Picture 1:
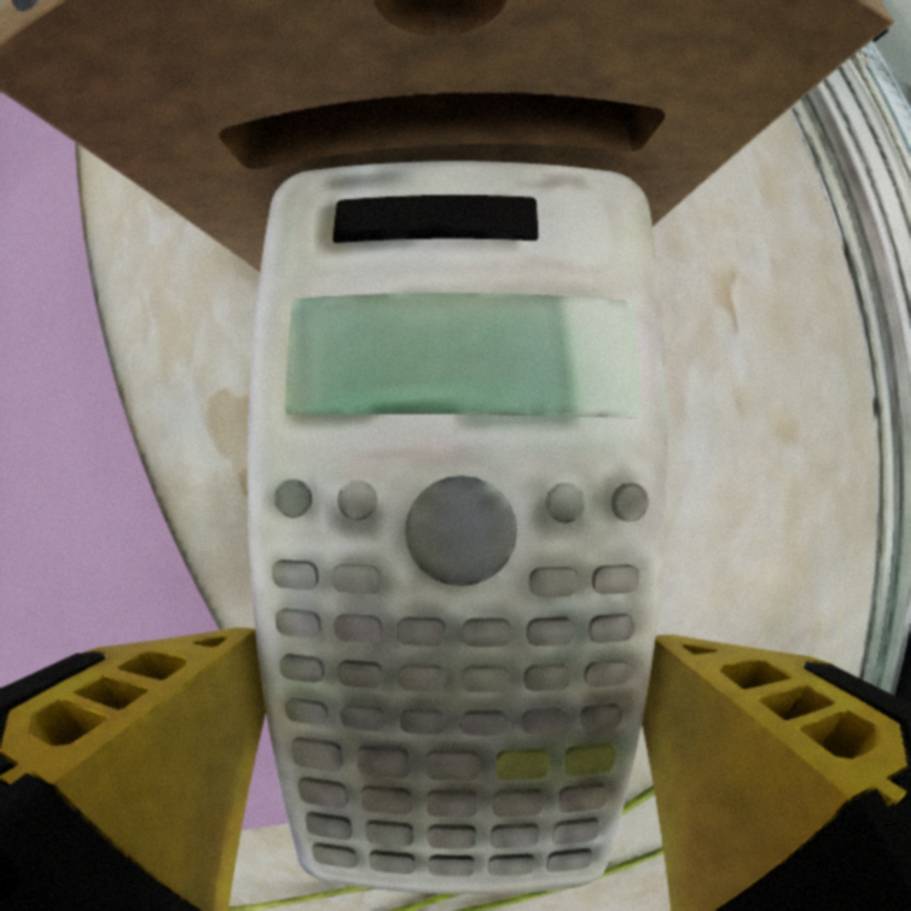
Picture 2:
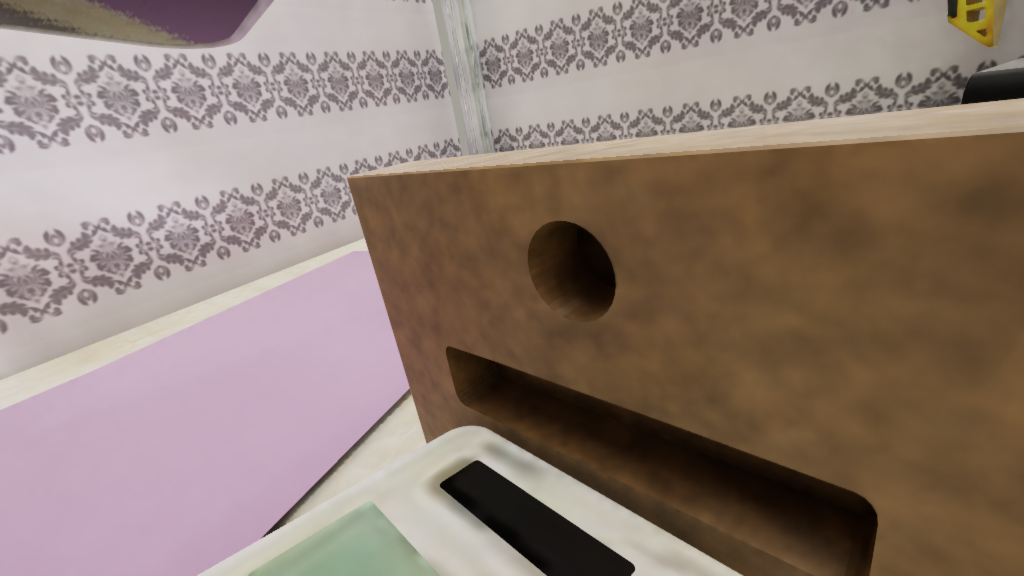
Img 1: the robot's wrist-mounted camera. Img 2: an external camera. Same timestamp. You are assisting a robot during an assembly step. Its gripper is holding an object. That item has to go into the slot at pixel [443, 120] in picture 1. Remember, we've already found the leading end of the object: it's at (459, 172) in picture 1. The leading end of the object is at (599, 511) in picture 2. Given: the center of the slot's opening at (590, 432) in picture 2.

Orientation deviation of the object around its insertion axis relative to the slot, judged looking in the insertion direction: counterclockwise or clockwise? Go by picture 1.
counterclockwise
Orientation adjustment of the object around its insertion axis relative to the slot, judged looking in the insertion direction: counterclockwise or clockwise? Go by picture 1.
clockwise
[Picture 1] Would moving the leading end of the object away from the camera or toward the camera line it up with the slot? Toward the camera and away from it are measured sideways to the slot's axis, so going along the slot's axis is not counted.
Toward
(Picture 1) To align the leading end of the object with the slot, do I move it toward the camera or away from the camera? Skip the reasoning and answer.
Toward
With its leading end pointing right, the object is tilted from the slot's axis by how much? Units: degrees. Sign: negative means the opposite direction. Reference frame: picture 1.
4
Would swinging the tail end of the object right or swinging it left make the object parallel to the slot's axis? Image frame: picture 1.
Right
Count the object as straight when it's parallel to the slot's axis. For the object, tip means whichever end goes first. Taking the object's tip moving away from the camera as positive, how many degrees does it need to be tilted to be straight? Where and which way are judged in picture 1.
-5°
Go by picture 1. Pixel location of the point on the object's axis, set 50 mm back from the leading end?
(457, 402)
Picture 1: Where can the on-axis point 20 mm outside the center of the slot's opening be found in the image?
(448, 209)
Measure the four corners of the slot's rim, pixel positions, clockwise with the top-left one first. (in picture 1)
(212, 130), (671, 110), (638, 153), (247, 171)
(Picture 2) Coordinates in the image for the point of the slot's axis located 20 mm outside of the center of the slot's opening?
(519, 504)
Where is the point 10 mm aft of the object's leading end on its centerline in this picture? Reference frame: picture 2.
(564, 544)
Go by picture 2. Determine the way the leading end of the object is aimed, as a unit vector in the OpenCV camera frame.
[0.74, -0.28, 0.62]
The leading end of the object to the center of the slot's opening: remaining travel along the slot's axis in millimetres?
4 mm
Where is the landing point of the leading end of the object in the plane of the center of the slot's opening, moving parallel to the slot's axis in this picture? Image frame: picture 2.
(611, 497)
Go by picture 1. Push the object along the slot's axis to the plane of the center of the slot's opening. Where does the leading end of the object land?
(458, 157)
